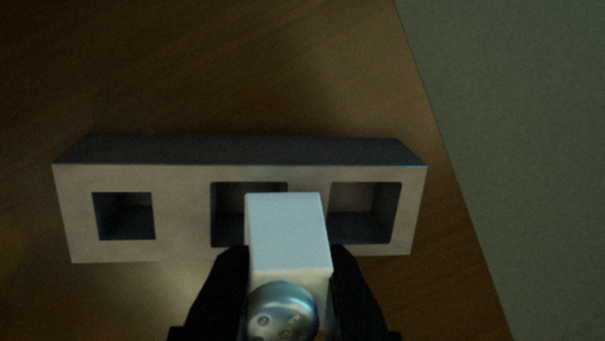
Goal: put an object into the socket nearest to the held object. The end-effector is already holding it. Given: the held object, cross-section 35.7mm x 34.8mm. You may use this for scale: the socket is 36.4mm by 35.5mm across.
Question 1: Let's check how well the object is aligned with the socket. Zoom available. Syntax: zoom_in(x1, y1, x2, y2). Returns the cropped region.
zoom_in(160, 91, 410, 341)
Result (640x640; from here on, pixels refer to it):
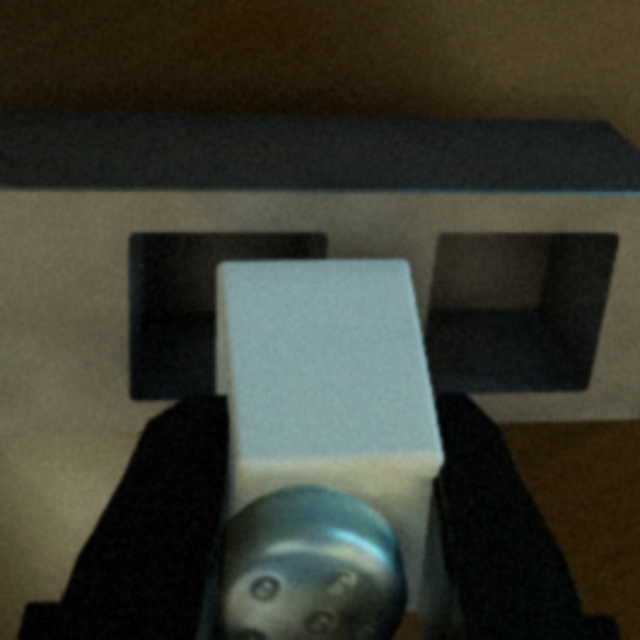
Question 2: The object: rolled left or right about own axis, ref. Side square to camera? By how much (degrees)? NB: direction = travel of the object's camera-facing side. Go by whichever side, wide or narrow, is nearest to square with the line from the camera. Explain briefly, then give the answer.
Across its leading end, its midline runs from [214, 342] to [402, 338]
Square to the camera, that would run from [215, 350] to [402, 330]
So it's rolled about 6° right
=> 6 degrees right
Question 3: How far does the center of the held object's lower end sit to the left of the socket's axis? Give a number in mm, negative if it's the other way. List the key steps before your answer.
Leading end at [309, 340], socket at [226, 318]
Gap along the axis ≈ 1.0 mm
Pushed straight in, it lands at [309, 337]
Its miss has a component of 81.1 px right
Scale that way ≈ 5.35 px/mm
Offset = 81.1 / 5.35 = 15.2 mm
=> -15.2
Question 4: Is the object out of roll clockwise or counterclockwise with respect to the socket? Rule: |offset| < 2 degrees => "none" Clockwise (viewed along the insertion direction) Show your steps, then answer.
Across its leading end, its midline runs from [214, 342] to [402, 338]
Matched to the socket, that would run from [214, 340] to [402, 340]
So it's rolled about 1° counterclockwise
=> none
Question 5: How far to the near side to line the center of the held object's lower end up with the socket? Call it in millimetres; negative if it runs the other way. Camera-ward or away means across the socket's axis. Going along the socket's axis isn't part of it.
5.6
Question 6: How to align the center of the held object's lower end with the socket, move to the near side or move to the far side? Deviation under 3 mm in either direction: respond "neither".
Near side
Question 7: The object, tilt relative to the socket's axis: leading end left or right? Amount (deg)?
1 degree right
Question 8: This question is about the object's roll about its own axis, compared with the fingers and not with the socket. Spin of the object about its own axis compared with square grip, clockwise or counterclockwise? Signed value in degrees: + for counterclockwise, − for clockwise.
1
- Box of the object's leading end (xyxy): [212, 256, 407, 420]
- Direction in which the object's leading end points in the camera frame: [-0.10, -0.40, 0.91]
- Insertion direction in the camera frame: [-0.13, -0.39, 0.91]
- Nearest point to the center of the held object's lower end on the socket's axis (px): [226, 321]
